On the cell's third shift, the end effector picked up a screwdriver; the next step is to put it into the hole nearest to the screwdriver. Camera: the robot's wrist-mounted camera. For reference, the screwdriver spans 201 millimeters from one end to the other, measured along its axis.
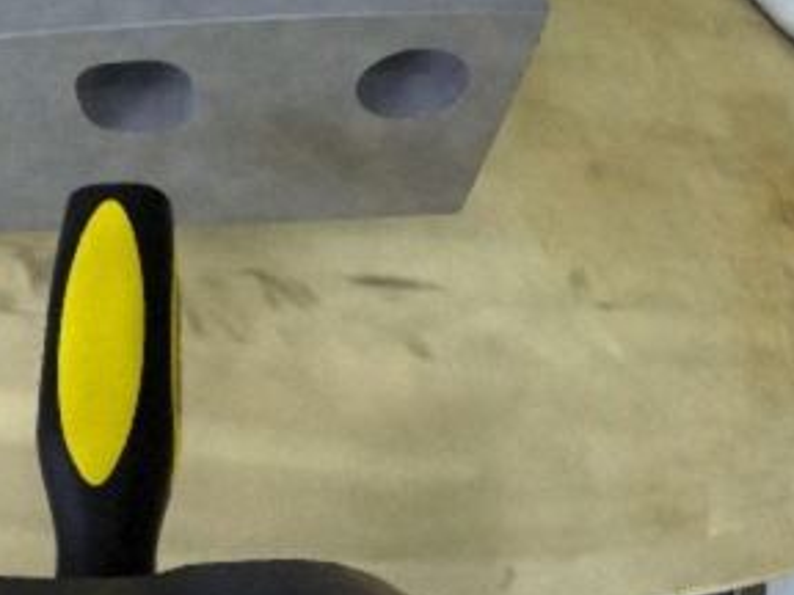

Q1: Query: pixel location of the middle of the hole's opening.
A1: [136, 98]
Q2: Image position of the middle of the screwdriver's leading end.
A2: [122, 199]
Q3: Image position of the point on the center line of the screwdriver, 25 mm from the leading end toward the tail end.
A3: [116, 308]
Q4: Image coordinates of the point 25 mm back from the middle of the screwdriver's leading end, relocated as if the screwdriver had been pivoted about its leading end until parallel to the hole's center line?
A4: [116, 308]
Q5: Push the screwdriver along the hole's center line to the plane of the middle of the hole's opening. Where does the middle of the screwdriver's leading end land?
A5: [128, 91]
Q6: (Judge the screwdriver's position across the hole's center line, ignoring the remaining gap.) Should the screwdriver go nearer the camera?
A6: No
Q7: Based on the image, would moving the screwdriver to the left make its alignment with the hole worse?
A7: Yes
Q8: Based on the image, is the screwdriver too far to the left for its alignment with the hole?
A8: Yes
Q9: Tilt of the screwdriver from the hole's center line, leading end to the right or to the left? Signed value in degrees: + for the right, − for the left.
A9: 0
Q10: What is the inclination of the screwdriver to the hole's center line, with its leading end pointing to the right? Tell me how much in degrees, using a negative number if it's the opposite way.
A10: 0
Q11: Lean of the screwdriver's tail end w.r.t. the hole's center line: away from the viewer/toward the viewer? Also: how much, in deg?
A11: 0°
